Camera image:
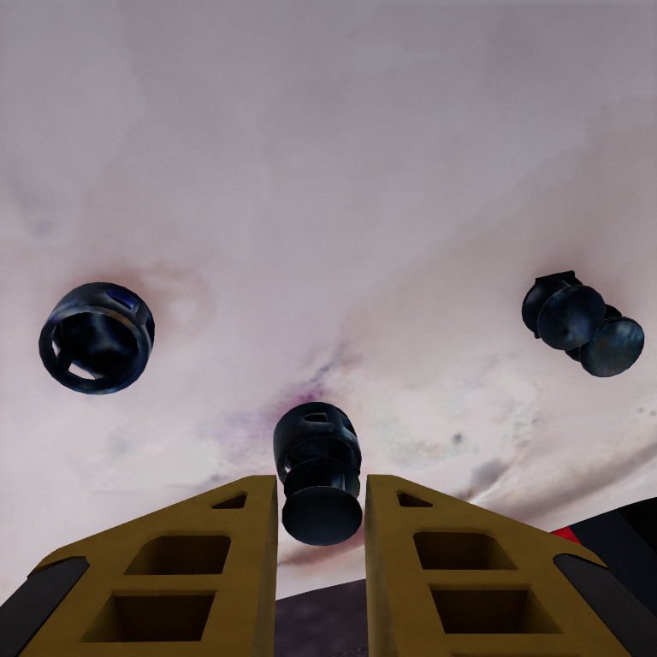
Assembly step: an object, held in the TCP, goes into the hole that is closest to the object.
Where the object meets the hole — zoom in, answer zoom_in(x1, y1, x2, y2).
zoom_in(270, 370, 430, 530)
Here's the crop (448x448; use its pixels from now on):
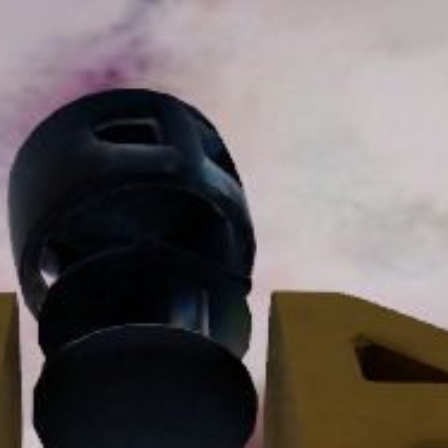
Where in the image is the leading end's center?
(144, 320)
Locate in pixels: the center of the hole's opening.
(140, 269)
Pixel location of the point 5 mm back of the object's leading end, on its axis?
(144, 385)
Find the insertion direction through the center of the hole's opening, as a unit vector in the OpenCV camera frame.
[-0.17, -0.43, 0.89]
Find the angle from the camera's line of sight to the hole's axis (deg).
40.8°
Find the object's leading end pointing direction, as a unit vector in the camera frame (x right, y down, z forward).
[-0.01, -0.52, 0.85]
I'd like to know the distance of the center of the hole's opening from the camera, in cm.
10.6 cm
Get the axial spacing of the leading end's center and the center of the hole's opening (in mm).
7.7 mm
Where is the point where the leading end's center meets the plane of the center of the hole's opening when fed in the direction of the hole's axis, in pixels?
(126, 240)
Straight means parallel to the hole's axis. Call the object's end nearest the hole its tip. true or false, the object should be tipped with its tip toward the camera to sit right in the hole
false
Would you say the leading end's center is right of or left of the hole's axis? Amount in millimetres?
Left, 0.5 mm
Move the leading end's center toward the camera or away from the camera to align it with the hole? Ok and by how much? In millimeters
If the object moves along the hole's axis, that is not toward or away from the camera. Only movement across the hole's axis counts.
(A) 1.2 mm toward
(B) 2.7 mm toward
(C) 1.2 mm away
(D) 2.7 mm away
D
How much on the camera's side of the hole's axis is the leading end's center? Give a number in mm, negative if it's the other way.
2.7
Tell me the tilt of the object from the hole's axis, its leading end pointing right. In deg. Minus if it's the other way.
9.8
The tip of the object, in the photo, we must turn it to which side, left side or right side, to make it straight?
left
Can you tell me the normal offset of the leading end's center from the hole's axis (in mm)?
2.7 mm
